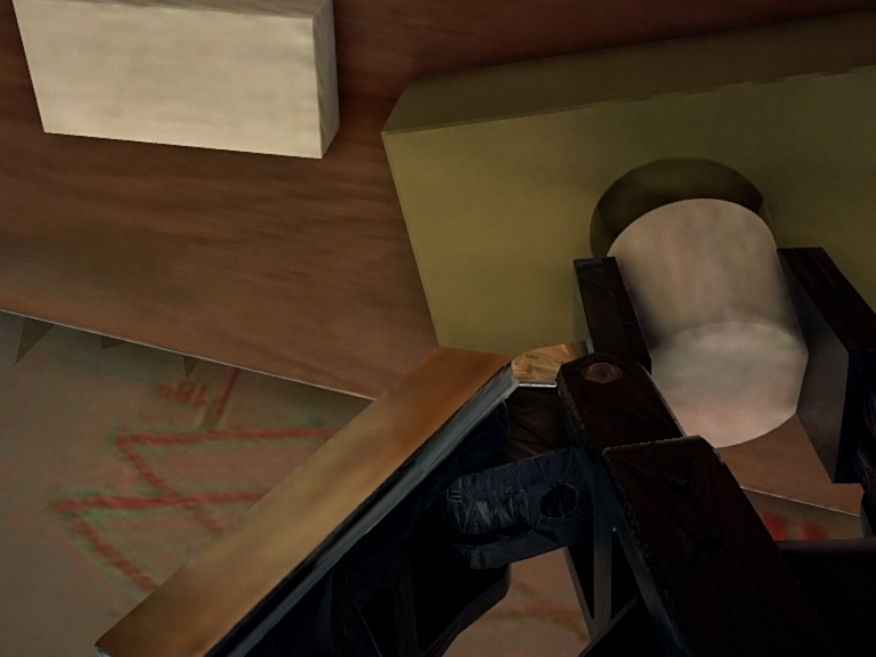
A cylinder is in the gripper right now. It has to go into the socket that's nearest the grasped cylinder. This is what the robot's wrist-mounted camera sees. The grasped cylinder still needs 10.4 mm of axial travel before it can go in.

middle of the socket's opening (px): x=678, y=236
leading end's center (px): x=687, y=263
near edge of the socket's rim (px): x=677, y=155
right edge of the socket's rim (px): x=771, y=233
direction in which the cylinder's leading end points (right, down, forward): [0.01, -0.71, 0.71]
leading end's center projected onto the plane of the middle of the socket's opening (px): x=687, y=233

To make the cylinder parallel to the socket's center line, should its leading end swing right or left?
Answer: right

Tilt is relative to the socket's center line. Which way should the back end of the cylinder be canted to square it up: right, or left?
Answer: It should be canted left.

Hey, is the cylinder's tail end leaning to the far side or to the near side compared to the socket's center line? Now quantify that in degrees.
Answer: 10° to the far side

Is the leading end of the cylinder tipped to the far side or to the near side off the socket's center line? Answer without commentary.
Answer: near side
